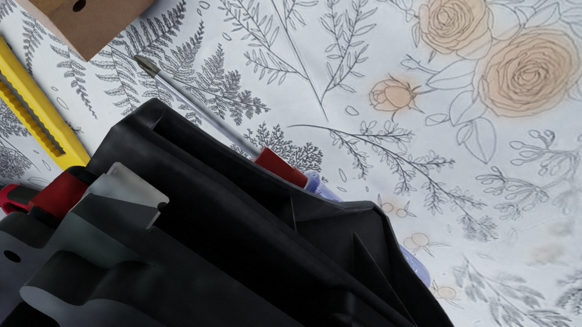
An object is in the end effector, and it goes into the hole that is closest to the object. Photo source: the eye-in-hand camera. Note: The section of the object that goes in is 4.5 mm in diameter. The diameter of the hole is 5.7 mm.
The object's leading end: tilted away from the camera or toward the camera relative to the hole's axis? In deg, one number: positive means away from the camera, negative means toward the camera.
-3

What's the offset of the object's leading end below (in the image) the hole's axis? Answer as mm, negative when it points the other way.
0.4

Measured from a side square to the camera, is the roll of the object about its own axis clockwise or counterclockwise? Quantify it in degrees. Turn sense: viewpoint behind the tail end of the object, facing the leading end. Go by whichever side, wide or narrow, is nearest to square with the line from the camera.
Hard to tell from this view: probably between 33° clockwise and 1° counterclockwise. I'd look again from closer, or from another side.

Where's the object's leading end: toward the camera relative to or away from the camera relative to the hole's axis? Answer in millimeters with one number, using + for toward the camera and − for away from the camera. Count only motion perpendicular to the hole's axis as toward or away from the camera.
-0.5

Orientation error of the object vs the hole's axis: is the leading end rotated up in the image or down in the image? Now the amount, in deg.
Down, 3°

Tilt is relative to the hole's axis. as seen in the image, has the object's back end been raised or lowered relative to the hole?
it's been raised.

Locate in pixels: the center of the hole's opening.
(79, 5)

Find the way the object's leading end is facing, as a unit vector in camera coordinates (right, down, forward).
[-0.74, -0.61, -0.28]

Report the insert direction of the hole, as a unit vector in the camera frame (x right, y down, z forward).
[-0.72, -0.66, -0.22]

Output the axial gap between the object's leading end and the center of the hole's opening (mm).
23.1 mm

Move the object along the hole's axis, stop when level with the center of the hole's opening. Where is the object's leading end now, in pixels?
(79, 6)
